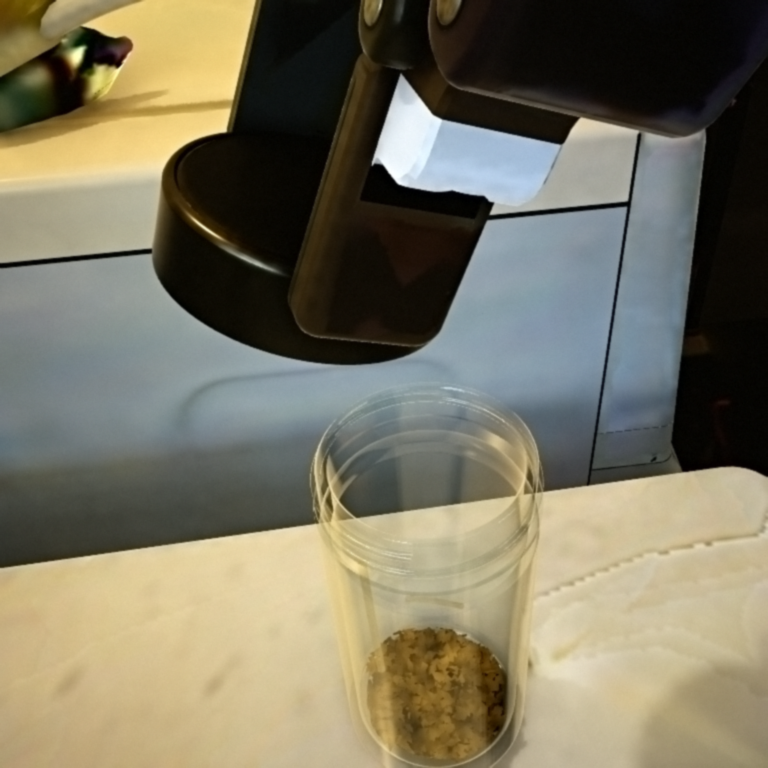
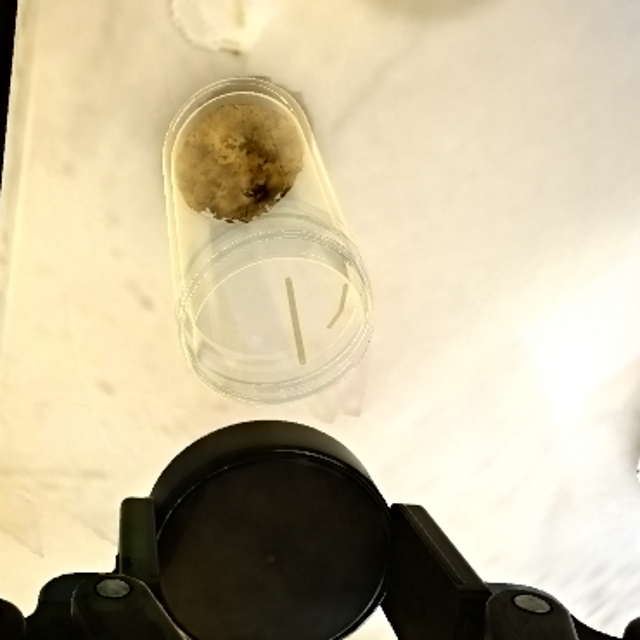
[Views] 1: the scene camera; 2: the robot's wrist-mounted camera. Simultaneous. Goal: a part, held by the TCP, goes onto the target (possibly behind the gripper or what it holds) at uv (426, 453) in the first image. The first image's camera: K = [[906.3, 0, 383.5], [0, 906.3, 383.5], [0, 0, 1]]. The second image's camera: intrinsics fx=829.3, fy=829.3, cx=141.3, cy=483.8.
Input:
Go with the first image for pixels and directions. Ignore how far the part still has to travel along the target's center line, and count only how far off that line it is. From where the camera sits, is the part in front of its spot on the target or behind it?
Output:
behind
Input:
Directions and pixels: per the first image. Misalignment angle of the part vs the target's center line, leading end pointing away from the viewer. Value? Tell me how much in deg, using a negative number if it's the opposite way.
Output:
-5
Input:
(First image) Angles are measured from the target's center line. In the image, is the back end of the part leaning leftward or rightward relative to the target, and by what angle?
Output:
Rightward, 18°
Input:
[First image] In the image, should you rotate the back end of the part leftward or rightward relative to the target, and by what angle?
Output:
Leftward, 18°
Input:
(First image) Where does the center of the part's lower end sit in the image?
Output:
(303, 274)
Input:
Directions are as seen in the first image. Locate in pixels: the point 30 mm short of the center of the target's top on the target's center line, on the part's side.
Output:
(423, 335)
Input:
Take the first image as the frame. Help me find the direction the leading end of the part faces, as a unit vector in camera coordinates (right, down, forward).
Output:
[-0.26, 0.78, 0.57]
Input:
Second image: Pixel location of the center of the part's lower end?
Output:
(260, 529)
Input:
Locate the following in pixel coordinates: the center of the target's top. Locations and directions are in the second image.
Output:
(278, 336)
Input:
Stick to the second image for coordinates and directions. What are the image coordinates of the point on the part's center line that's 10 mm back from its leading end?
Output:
(267, 553)
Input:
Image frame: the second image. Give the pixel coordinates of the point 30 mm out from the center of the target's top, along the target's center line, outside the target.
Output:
(295, 419)
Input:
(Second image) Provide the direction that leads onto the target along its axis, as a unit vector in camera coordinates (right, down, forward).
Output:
[0.00, -0.70, 0.71]
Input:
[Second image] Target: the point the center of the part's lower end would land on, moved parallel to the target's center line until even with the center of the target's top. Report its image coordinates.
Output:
(242, 399)
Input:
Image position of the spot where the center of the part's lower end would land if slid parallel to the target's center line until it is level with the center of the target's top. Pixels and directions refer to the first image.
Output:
(327, 456)
